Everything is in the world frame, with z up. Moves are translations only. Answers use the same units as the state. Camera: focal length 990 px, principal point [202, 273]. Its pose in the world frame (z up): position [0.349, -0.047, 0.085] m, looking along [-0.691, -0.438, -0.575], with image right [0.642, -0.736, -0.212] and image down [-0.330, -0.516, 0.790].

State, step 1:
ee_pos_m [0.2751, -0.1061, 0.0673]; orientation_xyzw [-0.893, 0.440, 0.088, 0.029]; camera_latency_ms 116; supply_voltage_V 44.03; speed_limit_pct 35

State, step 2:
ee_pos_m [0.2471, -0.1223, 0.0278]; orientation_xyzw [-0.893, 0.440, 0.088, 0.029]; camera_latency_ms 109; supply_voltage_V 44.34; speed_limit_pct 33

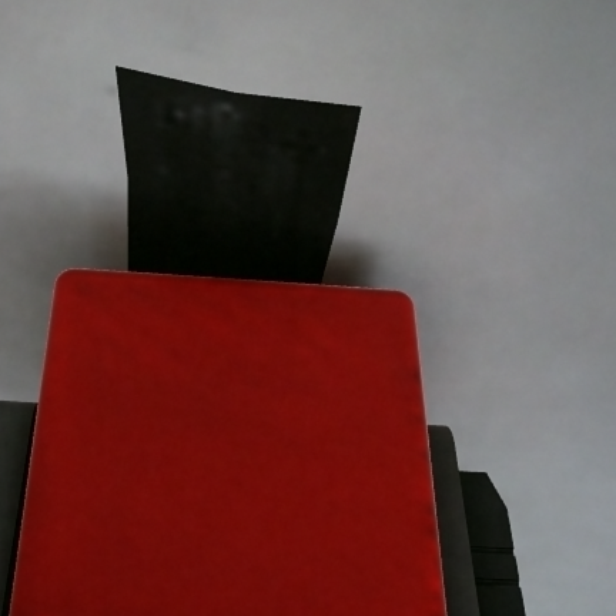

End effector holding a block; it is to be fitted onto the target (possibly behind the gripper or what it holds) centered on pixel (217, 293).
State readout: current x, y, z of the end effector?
[0.2471, -0.1223, 0.0278]
